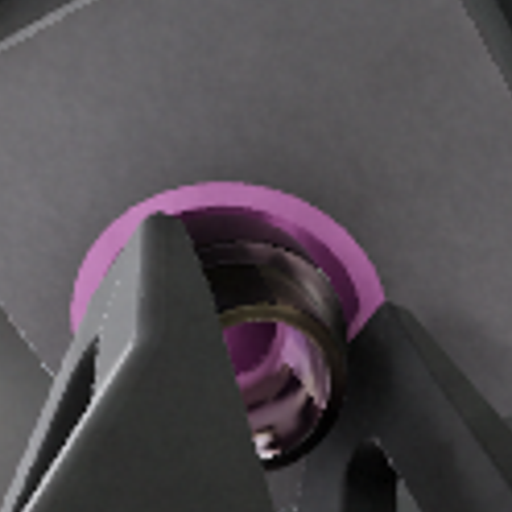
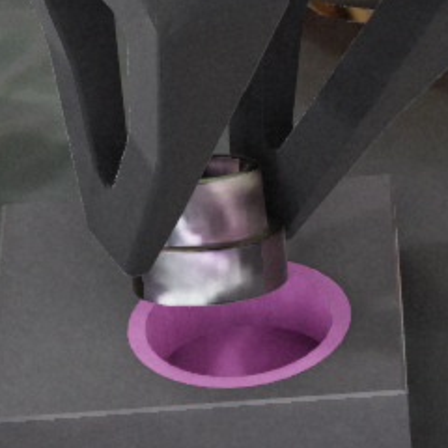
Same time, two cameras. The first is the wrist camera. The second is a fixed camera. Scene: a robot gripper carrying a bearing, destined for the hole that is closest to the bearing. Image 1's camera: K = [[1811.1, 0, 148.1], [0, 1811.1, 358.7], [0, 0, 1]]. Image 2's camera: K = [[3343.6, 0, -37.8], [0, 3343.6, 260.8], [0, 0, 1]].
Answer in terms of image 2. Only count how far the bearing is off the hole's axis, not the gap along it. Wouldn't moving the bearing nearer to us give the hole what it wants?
Yes
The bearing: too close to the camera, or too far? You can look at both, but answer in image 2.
Too far
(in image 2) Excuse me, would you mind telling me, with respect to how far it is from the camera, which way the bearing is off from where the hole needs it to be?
Too far from the camera
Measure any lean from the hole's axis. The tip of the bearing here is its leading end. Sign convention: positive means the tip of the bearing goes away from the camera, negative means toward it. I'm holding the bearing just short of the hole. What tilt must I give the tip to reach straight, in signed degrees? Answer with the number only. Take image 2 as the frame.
19
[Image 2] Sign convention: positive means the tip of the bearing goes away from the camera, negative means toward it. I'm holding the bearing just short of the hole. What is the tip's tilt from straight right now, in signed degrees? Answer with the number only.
-19
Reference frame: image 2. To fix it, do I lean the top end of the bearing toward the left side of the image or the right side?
Left side
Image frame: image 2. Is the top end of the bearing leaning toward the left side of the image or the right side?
Right side
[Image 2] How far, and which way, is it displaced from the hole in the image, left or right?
4 mm left
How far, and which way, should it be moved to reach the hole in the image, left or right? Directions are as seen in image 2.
4 mm right
